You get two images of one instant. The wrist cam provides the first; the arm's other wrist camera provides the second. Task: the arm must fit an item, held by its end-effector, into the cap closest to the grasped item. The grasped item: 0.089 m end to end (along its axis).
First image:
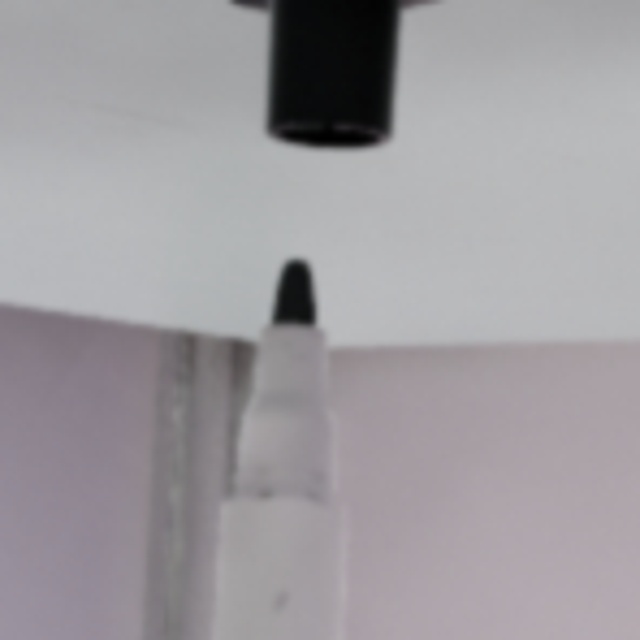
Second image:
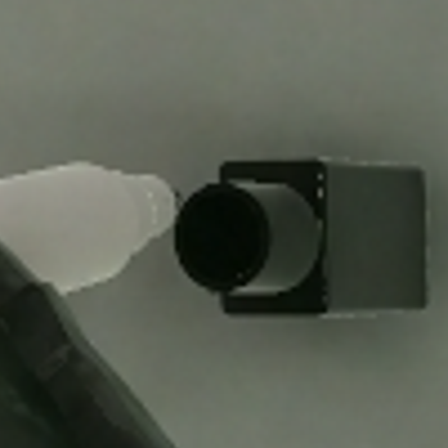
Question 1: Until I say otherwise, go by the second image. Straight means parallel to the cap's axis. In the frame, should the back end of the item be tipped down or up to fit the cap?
up
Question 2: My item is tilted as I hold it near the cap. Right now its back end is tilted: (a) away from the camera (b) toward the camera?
b
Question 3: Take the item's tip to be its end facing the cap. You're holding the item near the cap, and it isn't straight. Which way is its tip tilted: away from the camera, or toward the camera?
away
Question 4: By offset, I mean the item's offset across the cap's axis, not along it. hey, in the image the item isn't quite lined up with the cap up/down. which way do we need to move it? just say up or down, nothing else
down
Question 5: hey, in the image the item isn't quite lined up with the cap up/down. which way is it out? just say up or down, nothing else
up
